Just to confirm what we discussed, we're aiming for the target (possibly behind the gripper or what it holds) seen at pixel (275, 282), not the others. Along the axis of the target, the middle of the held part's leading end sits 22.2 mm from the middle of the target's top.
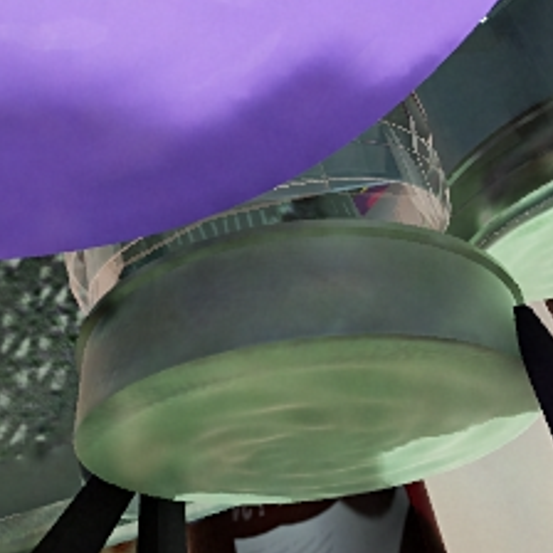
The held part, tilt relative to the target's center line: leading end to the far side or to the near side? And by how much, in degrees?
18 deg to the far side
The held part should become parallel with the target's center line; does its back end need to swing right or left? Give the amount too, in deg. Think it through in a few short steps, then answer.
Leading end at (305, 367)
10 mm back along its center line: (310, 408)
If it were straight, that would be at (317, 410)
The difference has a component of 6.3 px left
At about 4.51 px/mm, that's 6.3 / 4.51 = 1.4 mm
Its back end leans asin(1.4 / 10) = 8° that way, so its leading end points right
Answer: 8 deg right
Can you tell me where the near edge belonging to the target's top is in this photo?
(249, 193)
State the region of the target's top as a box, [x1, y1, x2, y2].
[79, 178, 450, 342]
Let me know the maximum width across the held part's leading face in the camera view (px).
448
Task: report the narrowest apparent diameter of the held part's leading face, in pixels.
216
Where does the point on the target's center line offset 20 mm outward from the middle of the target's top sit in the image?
(296, 360)
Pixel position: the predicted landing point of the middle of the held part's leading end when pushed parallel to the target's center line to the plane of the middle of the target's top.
(281, 280)
